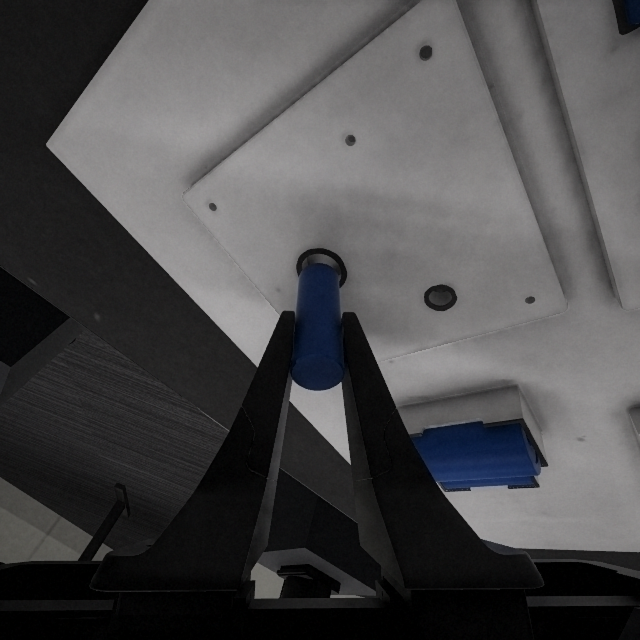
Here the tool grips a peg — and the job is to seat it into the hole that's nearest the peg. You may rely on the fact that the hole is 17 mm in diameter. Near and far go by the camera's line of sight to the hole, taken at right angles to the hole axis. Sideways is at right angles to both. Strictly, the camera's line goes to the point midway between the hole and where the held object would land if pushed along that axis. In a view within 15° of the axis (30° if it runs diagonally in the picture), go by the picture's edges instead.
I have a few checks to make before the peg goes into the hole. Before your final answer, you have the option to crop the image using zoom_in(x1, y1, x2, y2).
zoom_in(190, 210, 370, 390)
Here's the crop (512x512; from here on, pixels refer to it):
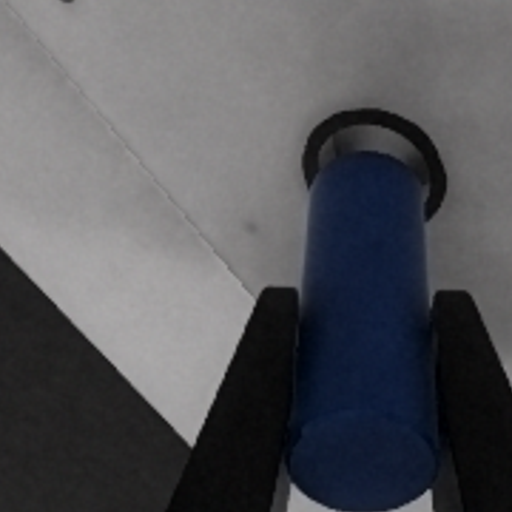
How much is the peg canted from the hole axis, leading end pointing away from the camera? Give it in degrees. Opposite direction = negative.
6.1
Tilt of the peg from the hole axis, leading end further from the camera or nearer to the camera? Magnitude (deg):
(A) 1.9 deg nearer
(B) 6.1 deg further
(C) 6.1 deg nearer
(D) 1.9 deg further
B
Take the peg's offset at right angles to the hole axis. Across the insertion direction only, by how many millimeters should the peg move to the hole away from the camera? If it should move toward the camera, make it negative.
+2 mm
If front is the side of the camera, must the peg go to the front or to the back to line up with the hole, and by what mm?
To the back, 2 mm.
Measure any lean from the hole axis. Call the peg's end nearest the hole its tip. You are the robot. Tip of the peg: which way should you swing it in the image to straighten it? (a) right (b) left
a
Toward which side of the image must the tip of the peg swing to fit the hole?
Right
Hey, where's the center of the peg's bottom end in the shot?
(366, 198)
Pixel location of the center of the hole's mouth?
(373, 175)
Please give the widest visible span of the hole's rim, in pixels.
116
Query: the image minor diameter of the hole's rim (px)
95
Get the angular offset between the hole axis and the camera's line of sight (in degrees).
36.1
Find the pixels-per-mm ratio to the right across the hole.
6.8
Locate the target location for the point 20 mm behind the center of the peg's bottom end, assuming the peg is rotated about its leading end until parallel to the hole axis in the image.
(325, 286)
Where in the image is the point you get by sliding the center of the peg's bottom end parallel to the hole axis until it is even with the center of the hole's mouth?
(380, 167)
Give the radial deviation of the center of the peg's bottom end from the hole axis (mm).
2
